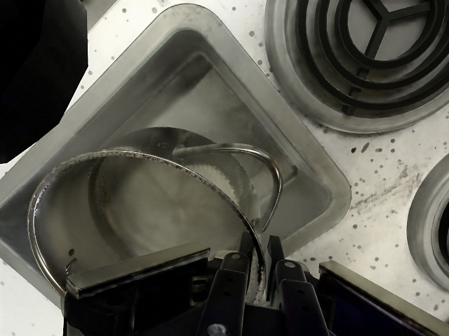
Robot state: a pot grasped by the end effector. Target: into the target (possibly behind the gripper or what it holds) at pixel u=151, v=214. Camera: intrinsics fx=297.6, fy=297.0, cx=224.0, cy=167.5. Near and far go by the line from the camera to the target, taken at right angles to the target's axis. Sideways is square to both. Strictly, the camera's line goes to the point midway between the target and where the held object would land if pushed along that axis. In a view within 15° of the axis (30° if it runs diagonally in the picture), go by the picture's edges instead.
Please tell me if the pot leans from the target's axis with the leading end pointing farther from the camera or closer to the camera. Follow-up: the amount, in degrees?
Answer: 10 degrees closer
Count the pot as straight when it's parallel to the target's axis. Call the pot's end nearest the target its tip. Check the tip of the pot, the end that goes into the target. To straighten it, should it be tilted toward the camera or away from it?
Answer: Away from it
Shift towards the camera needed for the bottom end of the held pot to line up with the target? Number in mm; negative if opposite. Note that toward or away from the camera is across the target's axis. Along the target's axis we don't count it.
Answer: -23.5
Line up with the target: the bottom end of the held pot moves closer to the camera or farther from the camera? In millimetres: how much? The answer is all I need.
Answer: 23.5 mm farther
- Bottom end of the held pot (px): x=177, y=203
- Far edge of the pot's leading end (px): x=149, y=248
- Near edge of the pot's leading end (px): x=213, y=146
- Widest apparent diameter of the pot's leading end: 147 px
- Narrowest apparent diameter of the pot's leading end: 120 px
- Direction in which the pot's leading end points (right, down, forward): [0.16, -0.42, 0.89]
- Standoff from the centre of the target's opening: 8.2 mm
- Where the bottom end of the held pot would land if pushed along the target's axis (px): x=180, y=198
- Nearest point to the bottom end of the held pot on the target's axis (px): x=147, y=219
